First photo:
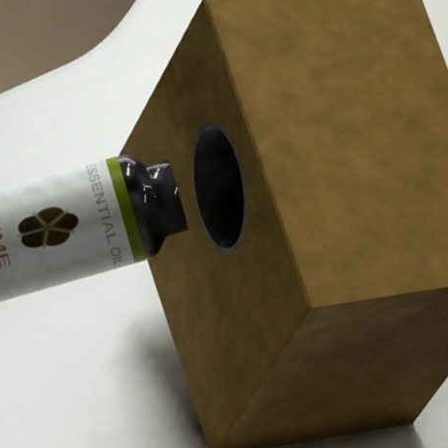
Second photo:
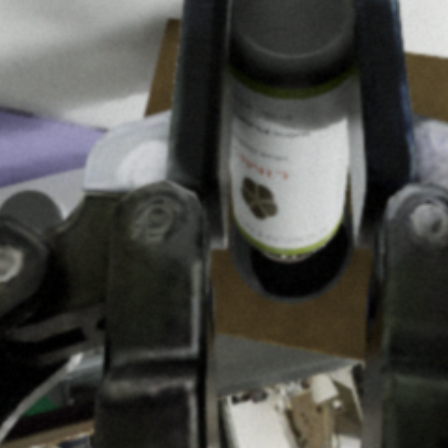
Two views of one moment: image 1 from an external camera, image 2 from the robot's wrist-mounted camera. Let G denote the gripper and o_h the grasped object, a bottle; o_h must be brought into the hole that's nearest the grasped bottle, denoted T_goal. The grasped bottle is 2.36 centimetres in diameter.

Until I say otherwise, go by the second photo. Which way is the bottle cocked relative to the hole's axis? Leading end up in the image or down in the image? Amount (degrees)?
21° down
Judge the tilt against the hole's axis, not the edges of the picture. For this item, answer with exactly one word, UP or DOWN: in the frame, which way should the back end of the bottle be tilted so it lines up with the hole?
DOWN
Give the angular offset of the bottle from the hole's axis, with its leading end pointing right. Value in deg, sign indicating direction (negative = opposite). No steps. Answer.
-5
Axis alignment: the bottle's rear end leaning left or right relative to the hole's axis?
Right
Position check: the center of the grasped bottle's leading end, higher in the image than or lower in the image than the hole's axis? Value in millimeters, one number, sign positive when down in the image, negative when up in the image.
-1
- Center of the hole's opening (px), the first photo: (218, 187)
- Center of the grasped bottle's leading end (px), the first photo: (178, 194)
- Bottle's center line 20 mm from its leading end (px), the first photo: (90, 219)
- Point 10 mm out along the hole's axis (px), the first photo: (176, 193)
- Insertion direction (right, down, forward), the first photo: [0.93, -0.12, 0.35]
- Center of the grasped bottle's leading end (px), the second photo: (287, 229)
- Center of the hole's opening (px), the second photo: (291, 238)
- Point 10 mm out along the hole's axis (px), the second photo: (287, 232)
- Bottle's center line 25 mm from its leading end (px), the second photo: (289, 168)
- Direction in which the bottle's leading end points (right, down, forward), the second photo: [-0.02, 0.65, 0.76]
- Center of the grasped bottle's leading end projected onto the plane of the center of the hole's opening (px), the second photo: (291, 235)
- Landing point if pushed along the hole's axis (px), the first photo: (217, 189)
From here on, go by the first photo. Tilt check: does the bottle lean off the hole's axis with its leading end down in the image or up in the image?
Up
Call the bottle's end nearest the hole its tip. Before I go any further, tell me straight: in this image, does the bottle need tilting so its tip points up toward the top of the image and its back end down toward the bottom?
No
